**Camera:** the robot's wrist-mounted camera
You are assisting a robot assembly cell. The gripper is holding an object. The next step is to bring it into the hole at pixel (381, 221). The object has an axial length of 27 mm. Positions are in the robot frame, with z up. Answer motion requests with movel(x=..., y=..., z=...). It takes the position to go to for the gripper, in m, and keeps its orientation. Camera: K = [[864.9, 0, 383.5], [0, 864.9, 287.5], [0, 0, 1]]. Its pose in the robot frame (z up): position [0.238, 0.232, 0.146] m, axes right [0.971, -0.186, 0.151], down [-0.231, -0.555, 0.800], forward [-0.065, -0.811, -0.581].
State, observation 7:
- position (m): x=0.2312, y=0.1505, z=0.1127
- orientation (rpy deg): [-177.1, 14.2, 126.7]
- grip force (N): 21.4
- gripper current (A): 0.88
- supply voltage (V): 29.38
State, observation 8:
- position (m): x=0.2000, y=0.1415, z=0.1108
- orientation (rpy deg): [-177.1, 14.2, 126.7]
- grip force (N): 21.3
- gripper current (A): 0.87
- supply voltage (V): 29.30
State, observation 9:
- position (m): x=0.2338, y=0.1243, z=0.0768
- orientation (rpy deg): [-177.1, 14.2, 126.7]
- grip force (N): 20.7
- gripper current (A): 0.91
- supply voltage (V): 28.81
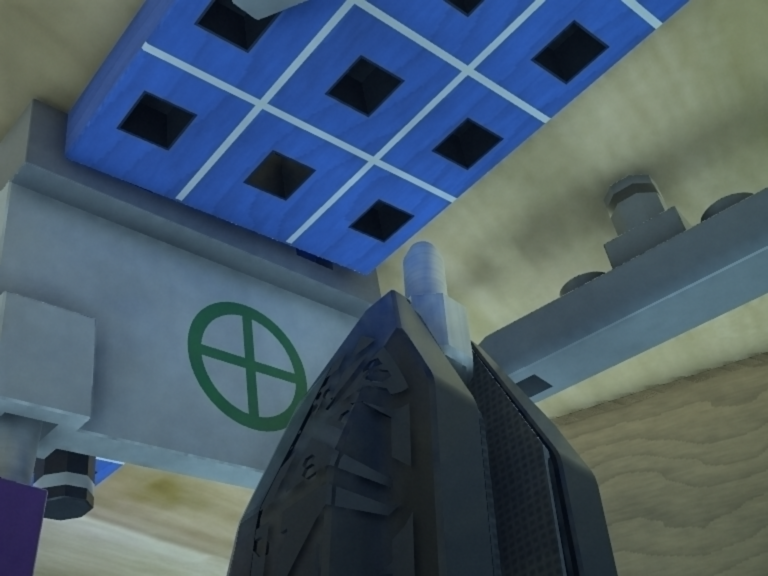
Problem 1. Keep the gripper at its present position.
movel(x=0.2338, y=0.1243, z=0.0768)
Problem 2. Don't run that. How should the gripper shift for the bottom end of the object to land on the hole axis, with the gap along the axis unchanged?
movel(x=0.2278, y=0.1162, z=0.0768)
